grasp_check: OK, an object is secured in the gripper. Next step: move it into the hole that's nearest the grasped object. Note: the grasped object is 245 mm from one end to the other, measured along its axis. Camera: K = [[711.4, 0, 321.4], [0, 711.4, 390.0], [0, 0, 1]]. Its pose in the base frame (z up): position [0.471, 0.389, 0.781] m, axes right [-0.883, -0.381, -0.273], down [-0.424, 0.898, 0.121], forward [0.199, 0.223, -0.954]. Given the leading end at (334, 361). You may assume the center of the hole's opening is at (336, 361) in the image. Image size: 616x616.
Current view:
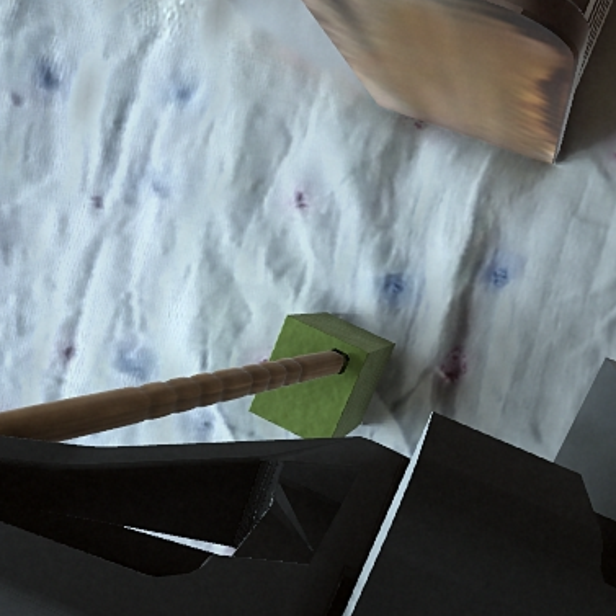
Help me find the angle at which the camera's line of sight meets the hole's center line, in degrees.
15°

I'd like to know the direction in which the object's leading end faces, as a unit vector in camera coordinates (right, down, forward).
[0.46, -0.13, 0.88]

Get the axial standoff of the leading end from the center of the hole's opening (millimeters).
3.4 mm

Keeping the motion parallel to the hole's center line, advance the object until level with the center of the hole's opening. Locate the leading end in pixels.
(336, 361)

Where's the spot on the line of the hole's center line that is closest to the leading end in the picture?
(334, 362)

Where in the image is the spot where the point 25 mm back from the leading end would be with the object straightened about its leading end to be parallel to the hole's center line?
(312, 368)

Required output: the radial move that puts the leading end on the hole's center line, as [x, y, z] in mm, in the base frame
[-0.1, 0.1, 0.0]

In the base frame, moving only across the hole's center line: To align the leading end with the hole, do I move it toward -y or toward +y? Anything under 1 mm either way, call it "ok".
ok

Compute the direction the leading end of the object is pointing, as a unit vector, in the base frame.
[-0.18, -0.10, -0.98]

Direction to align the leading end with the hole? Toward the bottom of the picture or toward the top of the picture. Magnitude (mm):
Down, 0.2 mm

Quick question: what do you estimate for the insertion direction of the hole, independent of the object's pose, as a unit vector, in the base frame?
[0.00, 0.00, -1.00]

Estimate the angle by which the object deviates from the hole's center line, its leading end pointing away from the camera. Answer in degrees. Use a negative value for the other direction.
-11

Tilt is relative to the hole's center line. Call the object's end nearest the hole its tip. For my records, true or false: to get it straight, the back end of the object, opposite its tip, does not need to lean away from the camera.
True
